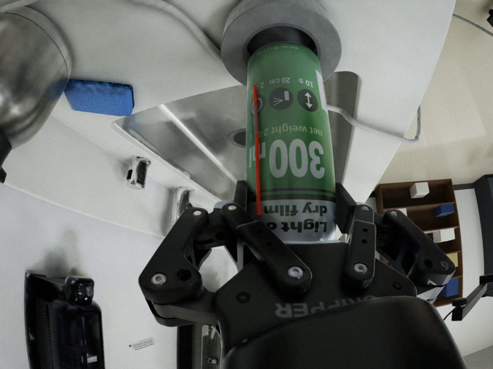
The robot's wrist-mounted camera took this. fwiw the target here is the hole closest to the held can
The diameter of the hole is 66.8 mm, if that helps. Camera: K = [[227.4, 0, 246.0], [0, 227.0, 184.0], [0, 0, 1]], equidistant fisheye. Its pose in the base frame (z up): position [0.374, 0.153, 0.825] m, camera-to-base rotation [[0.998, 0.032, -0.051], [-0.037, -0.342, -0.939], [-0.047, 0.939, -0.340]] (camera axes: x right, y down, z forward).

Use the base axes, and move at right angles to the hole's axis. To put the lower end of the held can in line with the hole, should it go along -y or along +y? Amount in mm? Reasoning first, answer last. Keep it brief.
Move right ≈ -0.7 mm, along [0.99, 0.15, 0.00]
Move to the far side ≈ -4.9 mm, along [0.15, -0.99, 0.00]
y: -0.7 × 0.15 + -4.9 × -0.99 = 4.7 mm
Answer: 4.7 mm +y

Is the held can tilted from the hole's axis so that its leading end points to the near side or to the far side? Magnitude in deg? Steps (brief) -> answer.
If it were straight, the held can would be seen about 40° from end-on
It's seen about 48° from end-on
Its tail end leans 48 - 40 = 8° to the far side, so its leading end points to the near side
Answer: 8° to the near side

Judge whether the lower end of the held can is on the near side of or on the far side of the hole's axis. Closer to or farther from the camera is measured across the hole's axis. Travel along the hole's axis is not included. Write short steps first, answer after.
Leading end at [283, 65], hole at [281, 55]
Gap along the axis ≈ 9.5 mm
Pushed straight in, it lands at [282, 59]
Its miss has a component of 3.9 px to the far side
Scale that way ≈ 0.8 px/mm
Offset = 3.9 / 0.8 = 4.9 mm
Answer: far side

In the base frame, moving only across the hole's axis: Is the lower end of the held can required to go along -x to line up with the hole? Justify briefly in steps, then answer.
Move right ≈ -0.7 mm, along [0.99, 0.15, 0.00]
Move to the far side ≈ -4.9 mm, along [0.15, -0.99, 0.00]
x: -0.7 × 0.99 + -4.9 × 0.15 = -1.4 mm
Answer: yes

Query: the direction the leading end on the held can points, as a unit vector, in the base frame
[-0.02, 0.14, -0.99]

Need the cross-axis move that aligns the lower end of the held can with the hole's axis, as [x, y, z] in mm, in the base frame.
[-1.4, 4.7, 0.0]
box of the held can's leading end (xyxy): [248, 40, 318, 85]
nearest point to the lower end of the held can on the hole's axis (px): [282, 61]
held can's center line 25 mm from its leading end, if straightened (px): [284, 83]
